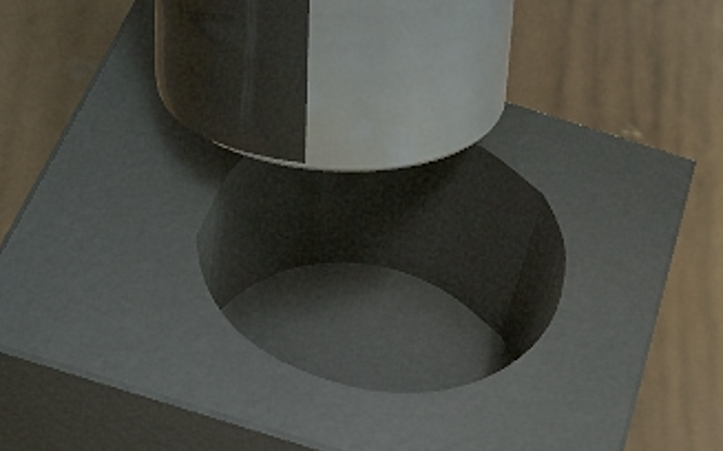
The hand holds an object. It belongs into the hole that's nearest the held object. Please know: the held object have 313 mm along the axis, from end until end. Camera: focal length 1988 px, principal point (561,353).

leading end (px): (333,94)
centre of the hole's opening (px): (387,247)
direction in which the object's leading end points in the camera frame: [-0.09, 0.82, 0.56]
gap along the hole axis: 7 mm
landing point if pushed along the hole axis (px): (327,129)
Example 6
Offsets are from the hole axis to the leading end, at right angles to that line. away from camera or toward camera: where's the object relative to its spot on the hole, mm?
away from camera, 19 mm
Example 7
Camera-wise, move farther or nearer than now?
Nearer
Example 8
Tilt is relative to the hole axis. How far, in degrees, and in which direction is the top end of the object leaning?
7° to the left
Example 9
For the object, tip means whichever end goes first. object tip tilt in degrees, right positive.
7
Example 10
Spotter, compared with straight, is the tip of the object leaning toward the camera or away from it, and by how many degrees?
Toward the camera, 18°
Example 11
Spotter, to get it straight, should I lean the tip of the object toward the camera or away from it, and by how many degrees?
Away from the camera, 18°
